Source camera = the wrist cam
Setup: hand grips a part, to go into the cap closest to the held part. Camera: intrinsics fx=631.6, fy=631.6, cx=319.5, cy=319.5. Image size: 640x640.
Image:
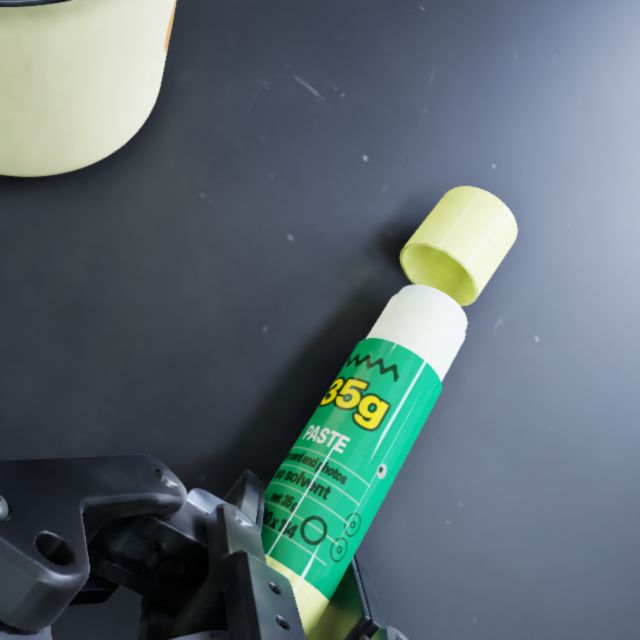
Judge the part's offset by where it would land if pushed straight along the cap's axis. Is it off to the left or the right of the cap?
right
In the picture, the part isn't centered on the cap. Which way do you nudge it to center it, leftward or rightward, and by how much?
Leftward, 5 mm
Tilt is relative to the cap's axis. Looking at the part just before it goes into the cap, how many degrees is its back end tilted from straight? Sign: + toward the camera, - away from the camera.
+3.1°
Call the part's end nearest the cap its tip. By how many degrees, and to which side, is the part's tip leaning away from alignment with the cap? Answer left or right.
4.2 degrees, left
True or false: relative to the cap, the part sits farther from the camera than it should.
False
